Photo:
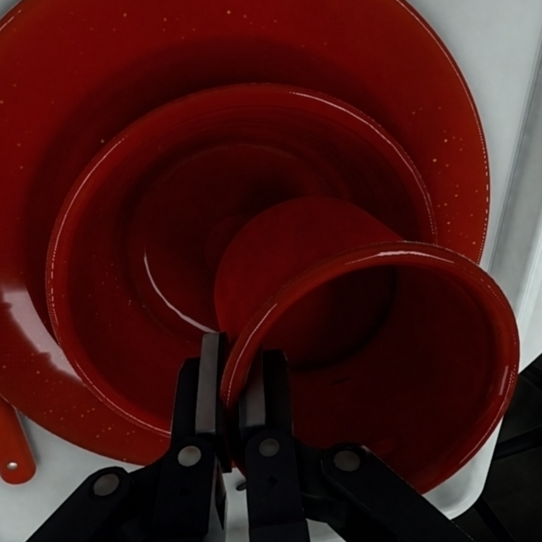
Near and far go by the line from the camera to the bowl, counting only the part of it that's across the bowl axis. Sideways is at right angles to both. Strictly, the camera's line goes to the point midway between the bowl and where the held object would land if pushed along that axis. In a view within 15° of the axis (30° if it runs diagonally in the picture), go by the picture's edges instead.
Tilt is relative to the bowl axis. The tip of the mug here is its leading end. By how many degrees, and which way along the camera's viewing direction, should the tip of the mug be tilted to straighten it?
5° toward the camera

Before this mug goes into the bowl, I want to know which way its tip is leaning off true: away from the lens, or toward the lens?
Away from the lens

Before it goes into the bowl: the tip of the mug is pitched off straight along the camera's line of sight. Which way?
Away from the lens

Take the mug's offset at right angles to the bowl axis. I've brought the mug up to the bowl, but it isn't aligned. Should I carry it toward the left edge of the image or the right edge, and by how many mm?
The left edge, 18.0 mm

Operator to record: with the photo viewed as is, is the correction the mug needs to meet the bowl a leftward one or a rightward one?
Leftward
